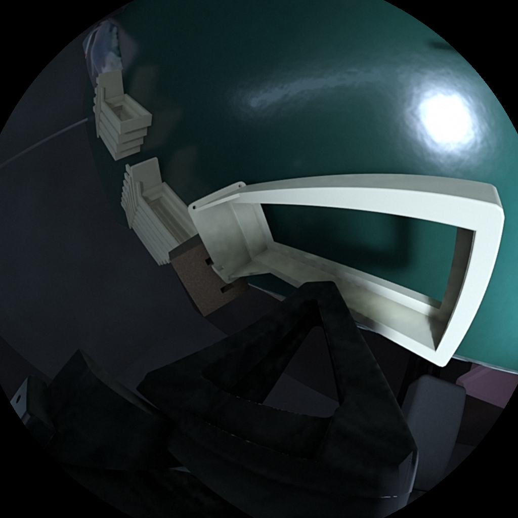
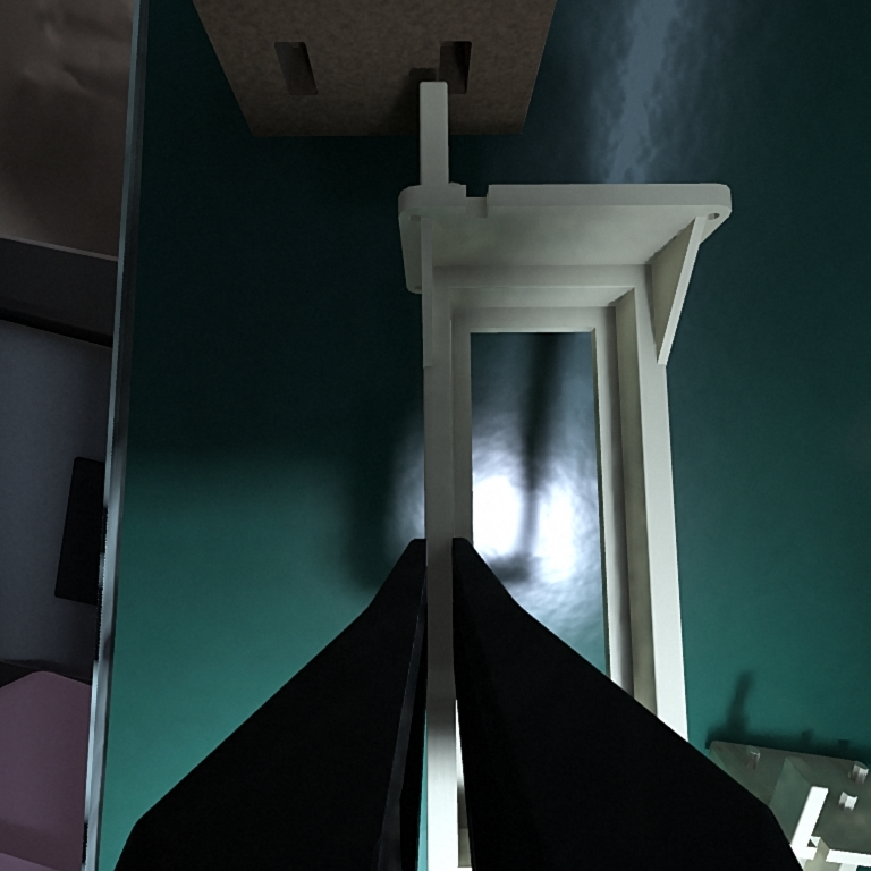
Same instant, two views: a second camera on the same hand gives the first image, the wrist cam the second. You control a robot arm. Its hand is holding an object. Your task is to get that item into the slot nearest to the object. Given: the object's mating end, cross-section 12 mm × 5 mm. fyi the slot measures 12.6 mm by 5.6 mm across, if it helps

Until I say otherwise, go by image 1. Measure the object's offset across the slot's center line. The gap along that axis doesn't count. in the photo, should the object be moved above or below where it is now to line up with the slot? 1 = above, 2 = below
1
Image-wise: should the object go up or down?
Up
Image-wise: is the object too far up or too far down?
Too far down
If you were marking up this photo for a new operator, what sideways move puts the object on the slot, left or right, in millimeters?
Left, 3.1 mm
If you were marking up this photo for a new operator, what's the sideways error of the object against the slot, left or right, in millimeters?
Right, 3.1 mm
